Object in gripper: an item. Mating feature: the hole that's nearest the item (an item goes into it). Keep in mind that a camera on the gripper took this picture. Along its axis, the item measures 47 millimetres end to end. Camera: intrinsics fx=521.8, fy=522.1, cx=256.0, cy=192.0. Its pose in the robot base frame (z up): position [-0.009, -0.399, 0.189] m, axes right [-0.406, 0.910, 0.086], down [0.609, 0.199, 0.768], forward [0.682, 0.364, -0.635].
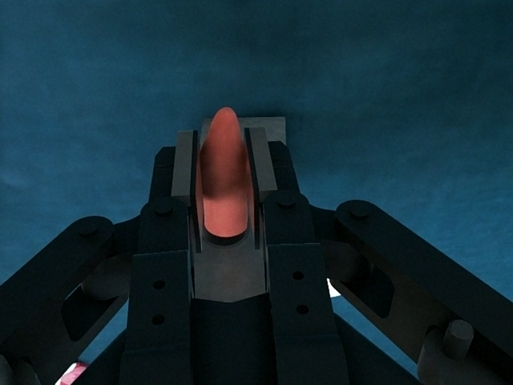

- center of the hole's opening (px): (224, 226)
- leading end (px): (226, 222)
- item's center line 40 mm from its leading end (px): (223, 125)
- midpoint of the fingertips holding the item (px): (223, 164)
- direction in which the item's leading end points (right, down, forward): [-0.01, 0.79, 0.61]
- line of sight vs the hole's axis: 36°
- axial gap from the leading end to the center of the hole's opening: 19.1 mm
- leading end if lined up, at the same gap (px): (218, 196)
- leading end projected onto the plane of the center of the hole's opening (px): (231, 251)
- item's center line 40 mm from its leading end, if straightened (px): (213, 143)
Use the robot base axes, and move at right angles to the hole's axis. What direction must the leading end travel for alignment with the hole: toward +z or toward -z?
-z
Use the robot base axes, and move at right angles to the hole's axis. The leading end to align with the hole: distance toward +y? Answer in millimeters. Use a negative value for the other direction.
-2.1
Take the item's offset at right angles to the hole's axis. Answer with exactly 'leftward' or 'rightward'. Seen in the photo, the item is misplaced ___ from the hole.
rightward
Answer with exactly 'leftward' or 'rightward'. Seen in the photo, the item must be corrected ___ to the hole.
leftward
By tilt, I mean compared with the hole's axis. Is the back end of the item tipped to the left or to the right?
right
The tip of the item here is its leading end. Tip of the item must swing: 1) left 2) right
2
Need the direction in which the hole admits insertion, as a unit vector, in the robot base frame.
[0.89, 0.46, 0.00]
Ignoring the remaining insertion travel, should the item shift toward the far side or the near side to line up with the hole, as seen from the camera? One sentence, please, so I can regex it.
It should shift toward the far side.
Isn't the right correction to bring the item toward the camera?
No
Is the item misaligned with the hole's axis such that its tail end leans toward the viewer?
no
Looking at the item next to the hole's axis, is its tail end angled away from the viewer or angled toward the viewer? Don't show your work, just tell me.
away
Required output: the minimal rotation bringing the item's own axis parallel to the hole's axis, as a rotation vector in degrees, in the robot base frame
[-6, 11, 5]
